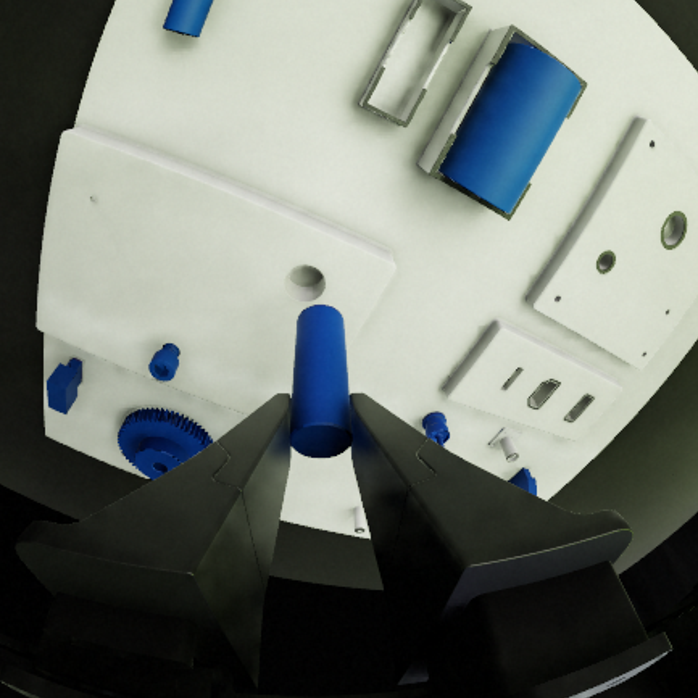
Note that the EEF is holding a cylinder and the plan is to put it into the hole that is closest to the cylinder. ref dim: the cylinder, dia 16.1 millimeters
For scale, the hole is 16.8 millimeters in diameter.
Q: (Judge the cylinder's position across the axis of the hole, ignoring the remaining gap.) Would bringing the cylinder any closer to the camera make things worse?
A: Yes
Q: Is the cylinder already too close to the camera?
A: Yes
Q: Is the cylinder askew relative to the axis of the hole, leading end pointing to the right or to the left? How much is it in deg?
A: 0 degrees
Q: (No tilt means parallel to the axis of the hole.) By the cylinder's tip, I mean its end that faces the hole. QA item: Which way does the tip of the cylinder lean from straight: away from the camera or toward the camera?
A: The tip leans 6° toward the camera.
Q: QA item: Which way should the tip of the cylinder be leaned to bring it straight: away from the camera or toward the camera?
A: The tip should be leaned 6° away from the camera.
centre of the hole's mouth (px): (304,284)
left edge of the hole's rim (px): (284,283)
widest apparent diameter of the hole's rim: 41 px
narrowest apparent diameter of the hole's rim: 36 px
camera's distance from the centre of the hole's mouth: 17.0 cm
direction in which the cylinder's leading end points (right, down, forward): [-0.02, -0.59, 0.81]
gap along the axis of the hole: 32 mm
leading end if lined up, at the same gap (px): (301,326)
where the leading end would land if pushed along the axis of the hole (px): (320,280)
